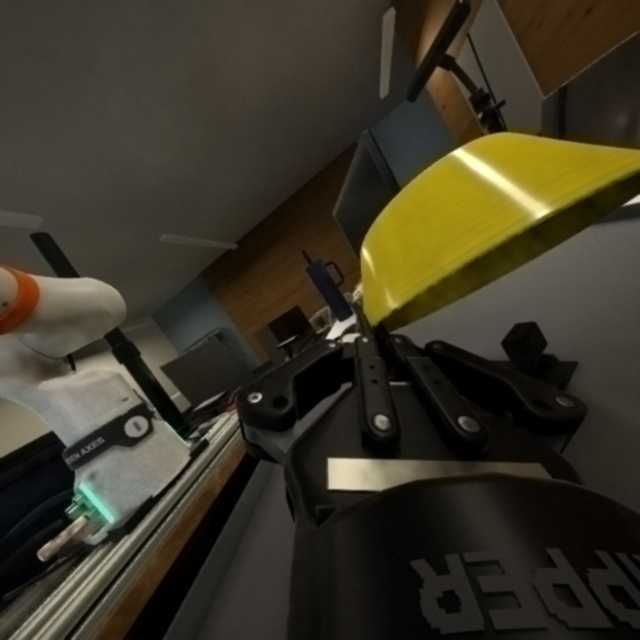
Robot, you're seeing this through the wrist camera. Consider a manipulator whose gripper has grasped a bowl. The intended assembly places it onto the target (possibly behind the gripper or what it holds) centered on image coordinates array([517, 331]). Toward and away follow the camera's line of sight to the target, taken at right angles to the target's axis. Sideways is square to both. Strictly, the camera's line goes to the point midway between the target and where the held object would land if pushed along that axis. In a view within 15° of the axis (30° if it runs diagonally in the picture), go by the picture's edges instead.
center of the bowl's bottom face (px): x=477, y=281
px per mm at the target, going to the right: 1.6
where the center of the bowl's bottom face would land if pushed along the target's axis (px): x=512, y=344
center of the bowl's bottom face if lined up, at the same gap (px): x=483, y=271

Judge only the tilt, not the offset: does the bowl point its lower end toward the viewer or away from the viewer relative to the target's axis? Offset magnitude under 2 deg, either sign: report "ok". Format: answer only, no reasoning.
toward

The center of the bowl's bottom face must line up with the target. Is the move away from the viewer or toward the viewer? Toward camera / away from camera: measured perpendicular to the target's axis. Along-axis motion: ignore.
away

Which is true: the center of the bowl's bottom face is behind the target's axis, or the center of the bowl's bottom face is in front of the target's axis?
in front

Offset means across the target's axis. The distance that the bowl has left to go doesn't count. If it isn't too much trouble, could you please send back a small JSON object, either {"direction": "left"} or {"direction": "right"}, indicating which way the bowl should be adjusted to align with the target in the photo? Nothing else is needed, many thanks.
{"direction": "right"}
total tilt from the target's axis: 21 deg
